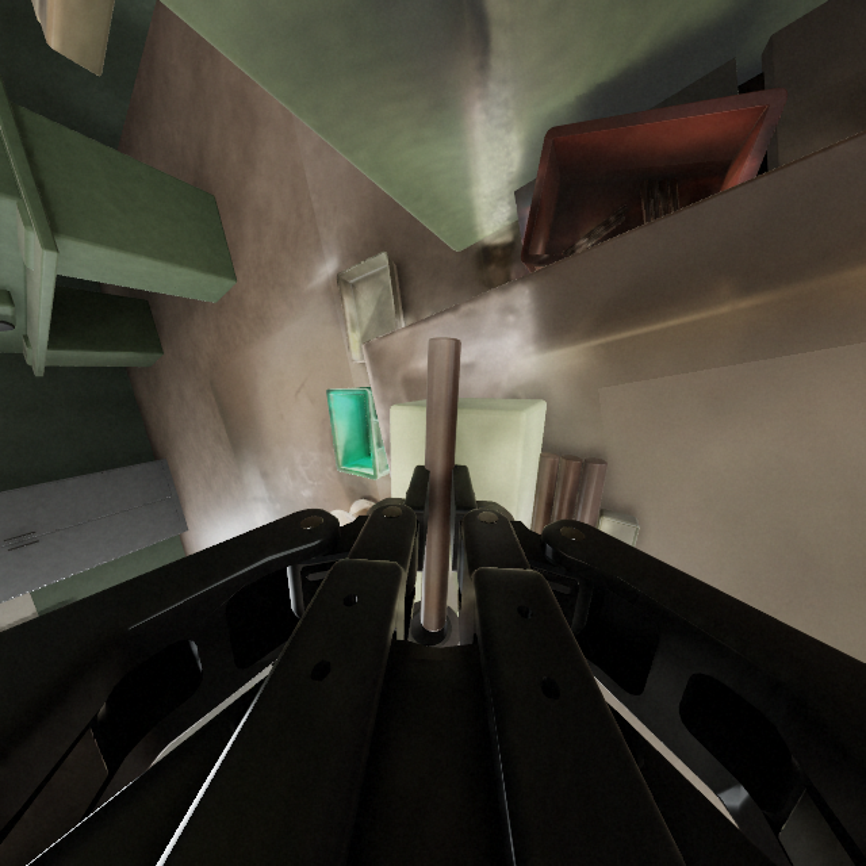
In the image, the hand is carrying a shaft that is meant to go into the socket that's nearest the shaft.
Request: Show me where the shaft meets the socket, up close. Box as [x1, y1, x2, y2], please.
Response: [380, 530, 520, 670]
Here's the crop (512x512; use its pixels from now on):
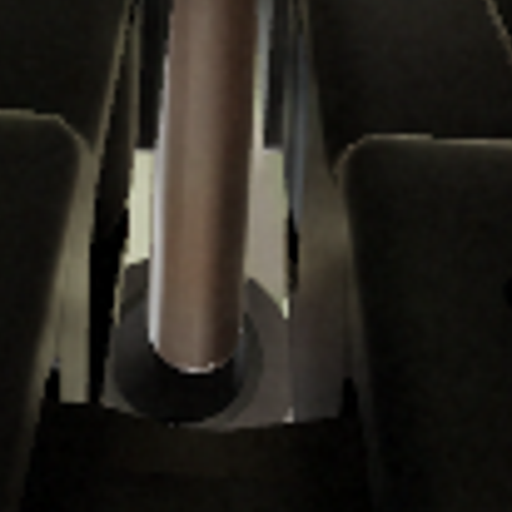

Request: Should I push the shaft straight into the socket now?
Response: Yes. It's lined up and straight, so push it straight in.
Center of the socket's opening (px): (179, 353)
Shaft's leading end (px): (195, 330)
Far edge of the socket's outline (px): (181, 291)
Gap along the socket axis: 2.5 mm
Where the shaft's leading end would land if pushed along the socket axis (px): (194, 345)
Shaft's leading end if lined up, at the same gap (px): (179, 337)
